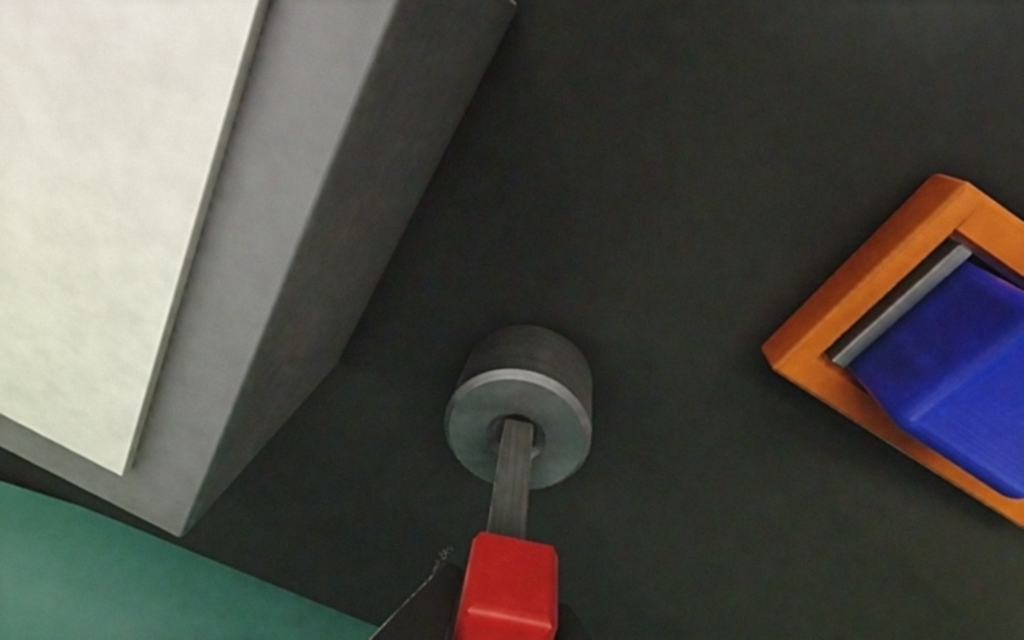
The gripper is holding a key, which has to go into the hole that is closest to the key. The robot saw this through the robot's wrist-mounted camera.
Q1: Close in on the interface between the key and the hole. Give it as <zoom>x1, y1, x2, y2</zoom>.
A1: <zoom>420, 350, 610, 540</zoom>
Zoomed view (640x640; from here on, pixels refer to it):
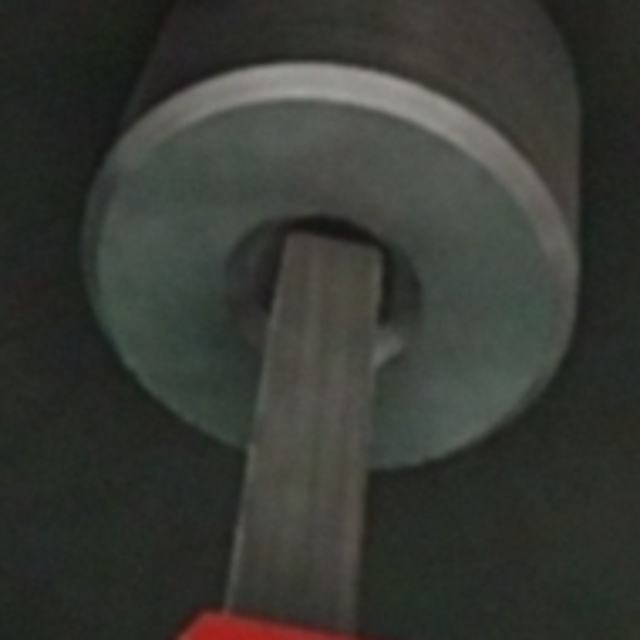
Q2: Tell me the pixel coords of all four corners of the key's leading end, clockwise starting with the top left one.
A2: (290, 225), (384, 244), (365, 320), (273, 301)
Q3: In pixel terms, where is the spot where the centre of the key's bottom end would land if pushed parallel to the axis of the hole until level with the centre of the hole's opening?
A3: (332, 255)
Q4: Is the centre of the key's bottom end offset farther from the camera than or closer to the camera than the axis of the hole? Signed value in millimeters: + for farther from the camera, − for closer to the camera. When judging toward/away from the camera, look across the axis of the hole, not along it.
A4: -4.3
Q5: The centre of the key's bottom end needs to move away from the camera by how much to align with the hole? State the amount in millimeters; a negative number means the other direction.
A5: 4.3
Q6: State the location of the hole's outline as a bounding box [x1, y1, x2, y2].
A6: [229, 216, 415, 367]
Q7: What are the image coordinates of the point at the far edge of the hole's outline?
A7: (305, 365)
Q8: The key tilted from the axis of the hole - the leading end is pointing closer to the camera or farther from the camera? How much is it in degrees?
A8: 2° farther
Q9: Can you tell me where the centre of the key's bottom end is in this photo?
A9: (328, 273)
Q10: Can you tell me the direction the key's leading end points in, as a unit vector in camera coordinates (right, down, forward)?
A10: [0.08, -0.40, 0.91]
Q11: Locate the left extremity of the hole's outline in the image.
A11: (229, 272)
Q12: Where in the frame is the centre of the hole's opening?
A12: (321, 294)
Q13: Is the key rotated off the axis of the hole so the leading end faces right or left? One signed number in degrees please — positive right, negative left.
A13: -3
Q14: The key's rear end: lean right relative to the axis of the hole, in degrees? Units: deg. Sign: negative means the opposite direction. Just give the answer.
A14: 3
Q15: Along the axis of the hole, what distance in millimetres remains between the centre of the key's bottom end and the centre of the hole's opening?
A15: 2.4 mm
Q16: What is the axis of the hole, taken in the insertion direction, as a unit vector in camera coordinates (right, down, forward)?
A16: [0.15, -0.43, 0.89]
